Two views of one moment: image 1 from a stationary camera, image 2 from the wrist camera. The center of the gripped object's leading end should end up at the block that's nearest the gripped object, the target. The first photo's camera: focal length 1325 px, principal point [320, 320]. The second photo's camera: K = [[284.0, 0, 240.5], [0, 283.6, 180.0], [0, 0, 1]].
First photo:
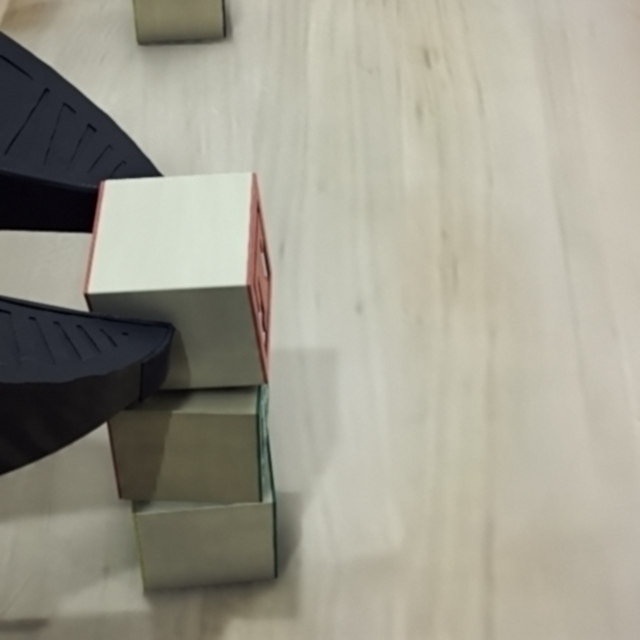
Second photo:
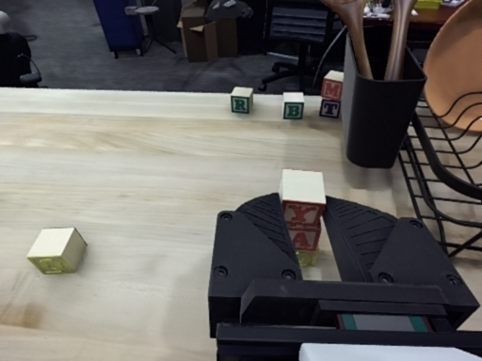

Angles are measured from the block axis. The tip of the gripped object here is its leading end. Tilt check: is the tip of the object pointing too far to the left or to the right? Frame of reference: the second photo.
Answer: left
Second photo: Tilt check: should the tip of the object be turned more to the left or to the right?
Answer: right
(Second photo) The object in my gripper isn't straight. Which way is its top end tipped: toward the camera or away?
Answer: Toward the camera.
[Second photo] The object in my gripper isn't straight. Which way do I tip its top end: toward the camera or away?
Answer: Away from the camera.
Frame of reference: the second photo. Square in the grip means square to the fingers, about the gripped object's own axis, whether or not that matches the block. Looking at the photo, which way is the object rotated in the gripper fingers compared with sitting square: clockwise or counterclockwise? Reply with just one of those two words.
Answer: clockwise
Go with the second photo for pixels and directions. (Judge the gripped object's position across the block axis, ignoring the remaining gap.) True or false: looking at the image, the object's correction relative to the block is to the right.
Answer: True
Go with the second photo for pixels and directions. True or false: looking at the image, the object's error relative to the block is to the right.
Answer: False
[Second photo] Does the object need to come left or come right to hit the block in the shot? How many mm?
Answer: Right, 4.1 mm
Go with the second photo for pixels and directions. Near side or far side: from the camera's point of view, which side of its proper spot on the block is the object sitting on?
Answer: Far side
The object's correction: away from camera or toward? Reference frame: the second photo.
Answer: Toward the camera.
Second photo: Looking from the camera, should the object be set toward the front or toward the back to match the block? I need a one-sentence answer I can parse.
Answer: It should be set toward the front.
